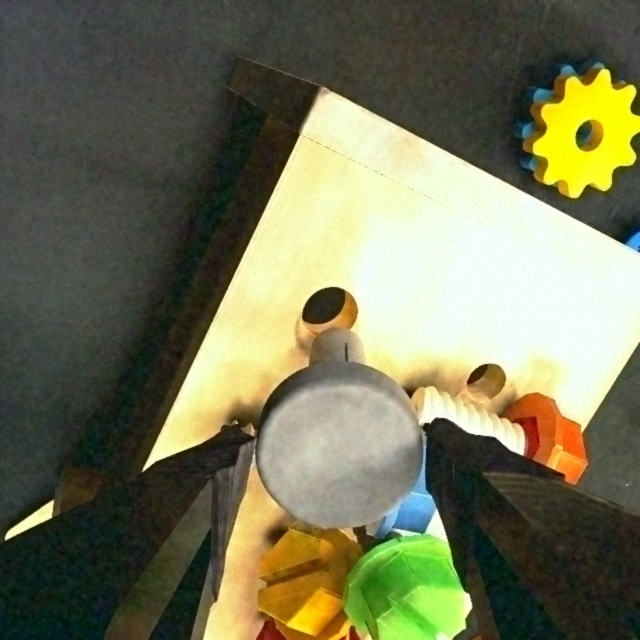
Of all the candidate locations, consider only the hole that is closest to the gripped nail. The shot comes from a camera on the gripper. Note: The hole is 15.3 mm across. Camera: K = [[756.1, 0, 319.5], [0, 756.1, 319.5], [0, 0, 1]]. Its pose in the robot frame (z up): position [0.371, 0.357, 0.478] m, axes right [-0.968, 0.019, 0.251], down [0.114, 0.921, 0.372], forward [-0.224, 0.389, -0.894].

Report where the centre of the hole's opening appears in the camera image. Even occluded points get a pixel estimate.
(330, 314)
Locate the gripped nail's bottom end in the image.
(337, 352)
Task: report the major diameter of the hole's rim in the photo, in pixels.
57 px
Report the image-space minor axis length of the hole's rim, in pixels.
51 px
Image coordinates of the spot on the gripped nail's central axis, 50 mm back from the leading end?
(339, 446)
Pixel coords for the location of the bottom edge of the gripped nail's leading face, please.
(337, 377)
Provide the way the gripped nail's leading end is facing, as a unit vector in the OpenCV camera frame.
[0.02, -0.33, 0.94]
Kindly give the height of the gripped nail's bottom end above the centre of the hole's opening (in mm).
10 mm
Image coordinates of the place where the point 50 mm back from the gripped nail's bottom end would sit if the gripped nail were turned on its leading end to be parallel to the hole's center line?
(405, 454)
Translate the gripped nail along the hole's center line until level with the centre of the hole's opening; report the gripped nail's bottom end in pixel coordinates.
(327, 337)
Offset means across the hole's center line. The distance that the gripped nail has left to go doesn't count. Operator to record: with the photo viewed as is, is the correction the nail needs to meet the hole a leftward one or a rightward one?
Rightward
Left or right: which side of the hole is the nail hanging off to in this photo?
left
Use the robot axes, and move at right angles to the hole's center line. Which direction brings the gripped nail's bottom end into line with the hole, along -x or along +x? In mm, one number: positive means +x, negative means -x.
-1
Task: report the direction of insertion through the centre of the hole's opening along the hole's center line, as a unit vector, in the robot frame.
[0.00, 0.00, -1.00]
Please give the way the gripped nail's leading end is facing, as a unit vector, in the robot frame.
[-0.26, 0.06, -0.96]
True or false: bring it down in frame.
False
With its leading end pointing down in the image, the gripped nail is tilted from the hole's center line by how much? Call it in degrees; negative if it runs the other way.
3
